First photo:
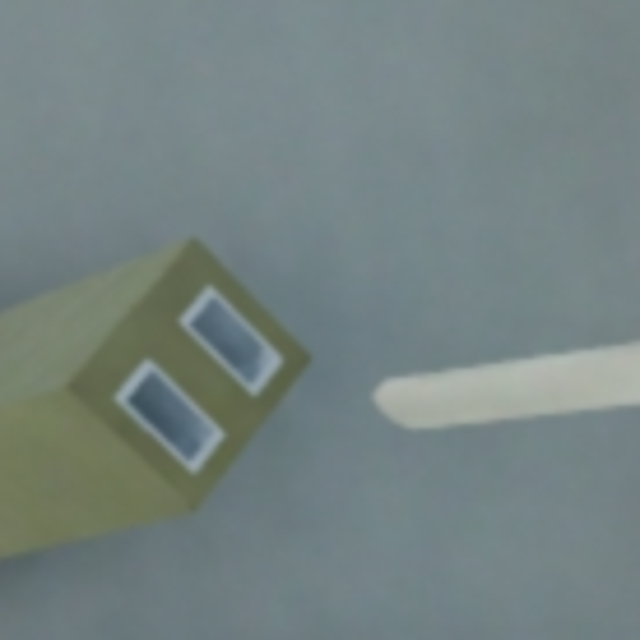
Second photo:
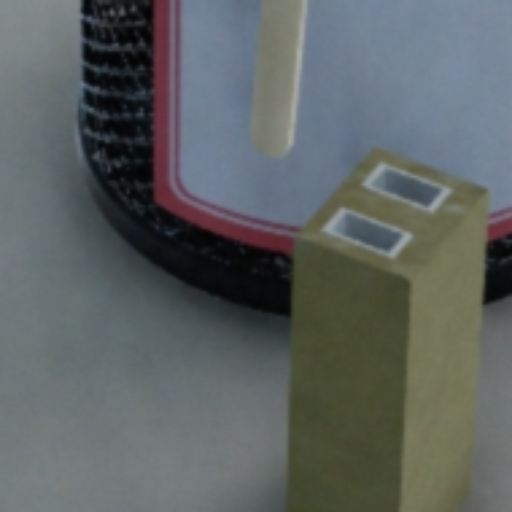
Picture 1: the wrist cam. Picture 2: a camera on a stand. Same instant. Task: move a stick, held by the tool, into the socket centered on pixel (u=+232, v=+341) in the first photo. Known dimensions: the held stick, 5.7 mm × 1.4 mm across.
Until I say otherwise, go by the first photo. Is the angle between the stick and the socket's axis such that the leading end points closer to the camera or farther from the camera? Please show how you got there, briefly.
If it were straight, the stick would be seen about 38° from end-on
It's seen about 32° from end-on
Its back end leans 38 - 32 = 6° closer to the camera, so its leading end points farther from the camera
Answer: Farther

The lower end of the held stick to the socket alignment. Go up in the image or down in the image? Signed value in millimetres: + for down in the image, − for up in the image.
-10.7

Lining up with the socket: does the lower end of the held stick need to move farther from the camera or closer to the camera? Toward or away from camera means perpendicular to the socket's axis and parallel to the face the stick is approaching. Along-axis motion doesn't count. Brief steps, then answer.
The first photo: leading end at (386,406), socket at (232,341)
The second photo: leading end at (269,154), socket at (367,232)
Let g be the gap along the axis, d the offset away from the first photo's camera, and s the offset downward in the first photo
s ≈ 10.7 mm
In the first photo it looks 11.7 mm out along the axis: 0.57 g + 0.82 d - 0.04 s = 11.7
In the second photo it looks 9.5 mm out along the axis: 0.76 g - 0.34 d + 0.55 s = 9.5
Solving: g = 8.7 mm, d = 8.8 mm
Answer: Closer

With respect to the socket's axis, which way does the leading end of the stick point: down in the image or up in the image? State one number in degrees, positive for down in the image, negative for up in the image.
-4

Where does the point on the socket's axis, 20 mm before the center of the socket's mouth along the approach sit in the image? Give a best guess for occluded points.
(354,301)

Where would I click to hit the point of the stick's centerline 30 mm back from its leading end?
(567,382)

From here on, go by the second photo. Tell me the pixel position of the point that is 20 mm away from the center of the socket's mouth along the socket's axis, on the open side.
(372,112)

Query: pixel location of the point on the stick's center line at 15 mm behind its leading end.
(279,56)

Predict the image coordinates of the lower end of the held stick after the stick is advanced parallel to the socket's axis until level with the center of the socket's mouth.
(268,206)

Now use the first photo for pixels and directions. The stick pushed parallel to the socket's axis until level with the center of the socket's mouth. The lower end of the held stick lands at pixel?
(334,420)

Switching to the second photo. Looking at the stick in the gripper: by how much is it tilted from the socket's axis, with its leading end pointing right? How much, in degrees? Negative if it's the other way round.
-4

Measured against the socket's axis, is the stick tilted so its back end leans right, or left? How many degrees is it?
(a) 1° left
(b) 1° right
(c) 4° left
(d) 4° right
d

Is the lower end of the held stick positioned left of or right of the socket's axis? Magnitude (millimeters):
Left, 13.1 mm
